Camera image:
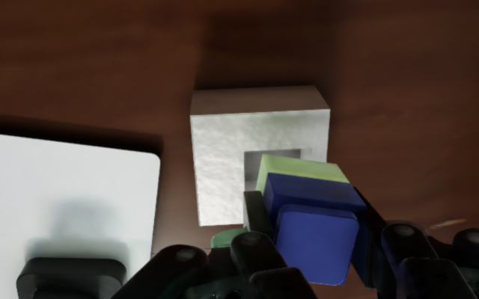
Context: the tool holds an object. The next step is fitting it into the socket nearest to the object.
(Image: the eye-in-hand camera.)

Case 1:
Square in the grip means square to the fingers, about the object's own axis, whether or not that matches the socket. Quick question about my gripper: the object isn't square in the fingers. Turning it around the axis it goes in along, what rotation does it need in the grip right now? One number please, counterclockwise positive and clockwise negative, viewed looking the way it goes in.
10°
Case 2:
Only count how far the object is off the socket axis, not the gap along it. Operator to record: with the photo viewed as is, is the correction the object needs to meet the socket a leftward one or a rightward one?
Leftward
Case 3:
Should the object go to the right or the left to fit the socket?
It should go to the left.
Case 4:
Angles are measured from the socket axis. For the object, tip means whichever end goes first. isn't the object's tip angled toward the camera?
no
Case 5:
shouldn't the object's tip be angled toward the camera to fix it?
yes
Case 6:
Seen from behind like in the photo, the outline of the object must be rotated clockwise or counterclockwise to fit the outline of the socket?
counterclockwise
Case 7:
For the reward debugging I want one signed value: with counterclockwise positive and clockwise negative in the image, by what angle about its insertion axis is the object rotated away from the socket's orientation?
-11°
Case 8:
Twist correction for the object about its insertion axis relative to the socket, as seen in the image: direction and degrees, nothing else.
counterclockwise 11°
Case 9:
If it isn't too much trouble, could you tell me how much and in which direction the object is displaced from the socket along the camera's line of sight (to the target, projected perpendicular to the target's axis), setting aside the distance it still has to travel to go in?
8.2 mm toward the camera
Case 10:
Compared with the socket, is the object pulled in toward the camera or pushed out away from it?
Pulled in
